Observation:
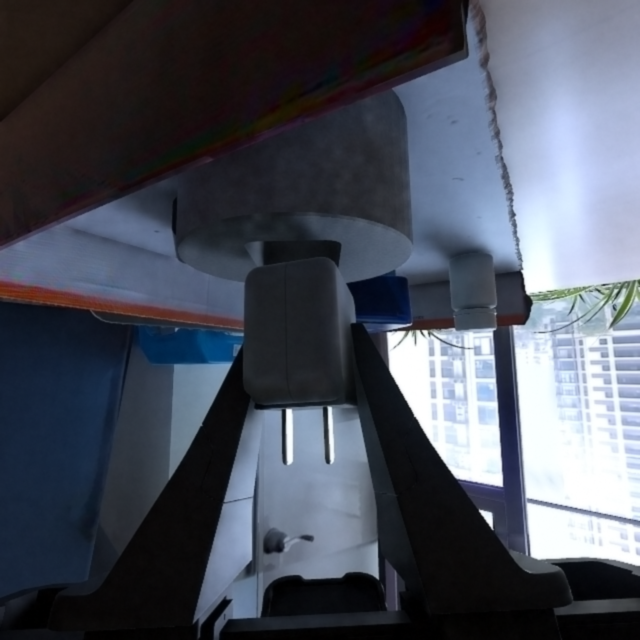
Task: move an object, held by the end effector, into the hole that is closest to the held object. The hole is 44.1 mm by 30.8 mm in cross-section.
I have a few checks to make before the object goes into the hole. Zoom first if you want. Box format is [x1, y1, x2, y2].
[110, 180, 480, 550]
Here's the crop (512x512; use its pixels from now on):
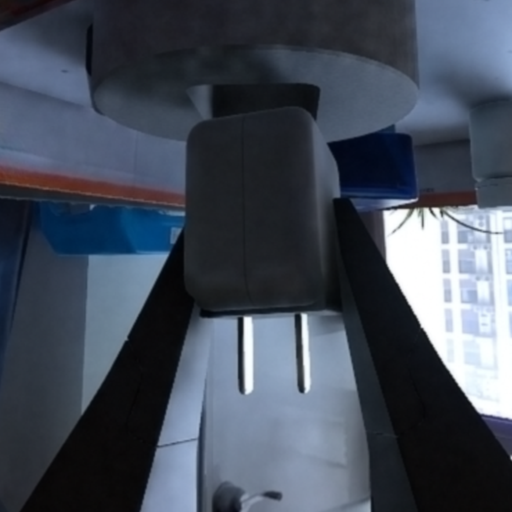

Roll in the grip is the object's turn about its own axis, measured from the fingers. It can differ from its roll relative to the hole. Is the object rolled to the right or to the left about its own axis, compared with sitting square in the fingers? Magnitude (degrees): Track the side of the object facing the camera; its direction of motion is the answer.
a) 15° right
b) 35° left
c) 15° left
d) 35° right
c

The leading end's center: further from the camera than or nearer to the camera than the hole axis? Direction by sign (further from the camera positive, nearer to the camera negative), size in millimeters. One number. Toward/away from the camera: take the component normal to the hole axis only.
-7.2

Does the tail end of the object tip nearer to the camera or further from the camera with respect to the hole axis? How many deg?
nearer, 9°

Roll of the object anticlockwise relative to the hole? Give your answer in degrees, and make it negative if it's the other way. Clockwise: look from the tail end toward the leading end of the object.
14

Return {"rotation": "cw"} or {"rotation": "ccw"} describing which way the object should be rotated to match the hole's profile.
{"rotation": "cw"}

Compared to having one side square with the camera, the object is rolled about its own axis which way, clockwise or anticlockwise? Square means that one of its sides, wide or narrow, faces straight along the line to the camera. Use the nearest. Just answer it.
anticlockwise

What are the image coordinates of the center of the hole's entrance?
x=258, y=113

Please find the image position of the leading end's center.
x=269, y=137

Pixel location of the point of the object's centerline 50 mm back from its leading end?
x=277, y=349

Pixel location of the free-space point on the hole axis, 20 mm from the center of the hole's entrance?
x=259, y=188

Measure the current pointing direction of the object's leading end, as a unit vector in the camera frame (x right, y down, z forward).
[-0.04, -0.96, 0.28]

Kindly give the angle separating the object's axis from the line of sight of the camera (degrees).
67°

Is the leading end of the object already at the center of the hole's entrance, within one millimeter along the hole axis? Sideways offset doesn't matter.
no

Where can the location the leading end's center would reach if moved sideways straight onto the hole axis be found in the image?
x=259, y=144

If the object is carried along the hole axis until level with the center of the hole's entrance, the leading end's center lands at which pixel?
x=269, y=104
